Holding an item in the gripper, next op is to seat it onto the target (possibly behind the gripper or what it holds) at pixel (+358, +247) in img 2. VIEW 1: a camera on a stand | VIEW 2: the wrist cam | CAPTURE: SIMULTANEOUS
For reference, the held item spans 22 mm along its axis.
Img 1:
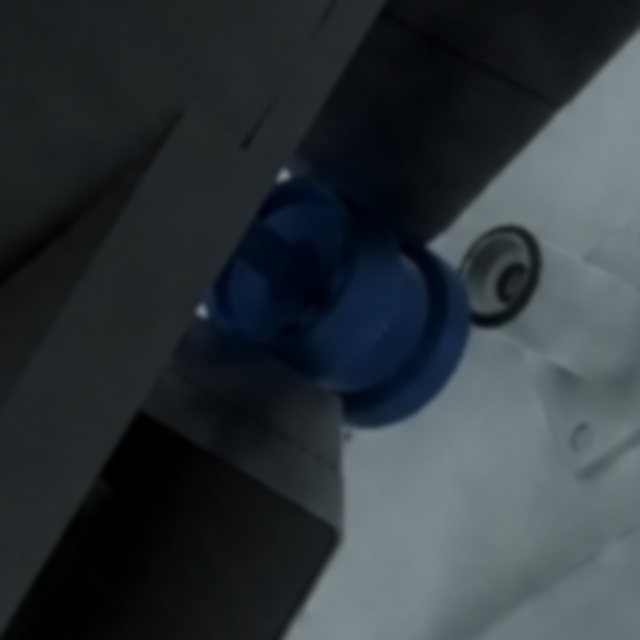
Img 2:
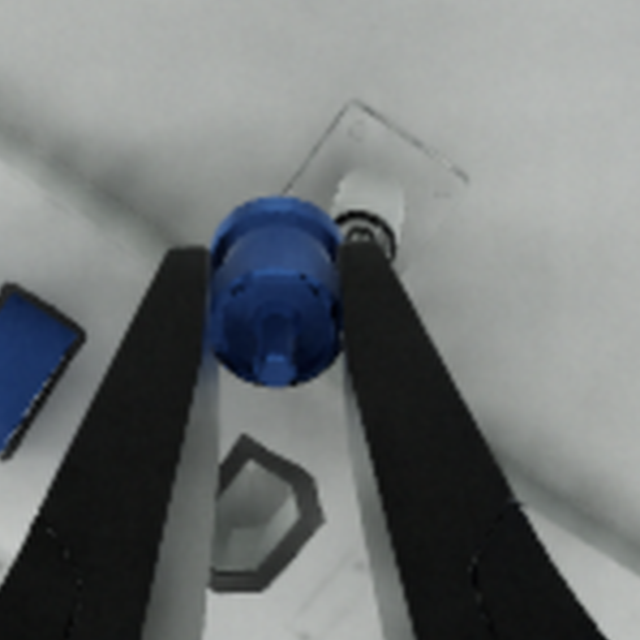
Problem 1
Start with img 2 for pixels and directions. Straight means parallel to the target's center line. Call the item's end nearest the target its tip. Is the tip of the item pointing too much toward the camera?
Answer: Yes

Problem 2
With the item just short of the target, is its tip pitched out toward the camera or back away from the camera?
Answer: Out toward the camera

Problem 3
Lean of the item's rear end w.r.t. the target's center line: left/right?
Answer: right

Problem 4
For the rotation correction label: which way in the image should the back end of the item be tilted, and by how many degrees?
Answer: Left, 9°
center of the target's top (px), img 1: (494, 274)
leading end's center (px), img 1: (390, 340)
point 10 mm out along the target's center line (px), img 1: (408, 230)
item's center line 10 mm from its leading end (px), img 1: (317, 288)
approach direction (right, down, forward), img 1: [0.65, 0.31, 0.69]
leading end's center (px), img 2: (278, 255)
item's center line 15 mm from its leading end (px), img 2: (276, 330)
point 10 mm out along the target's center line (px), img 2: (349, 283)
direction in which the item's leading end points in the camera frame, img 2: [-0.09, -0.47, 0.88]
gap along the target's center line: 5.6 mm
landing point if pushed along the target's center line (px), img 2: (286, 236)
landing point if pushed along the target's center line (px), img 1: (439, 362)

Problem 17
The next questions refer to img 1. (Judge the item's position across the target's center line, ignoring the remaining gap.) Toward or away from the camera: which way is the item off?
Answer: Away from the camera

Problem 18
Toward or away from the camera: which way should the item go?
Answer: Toward the camera
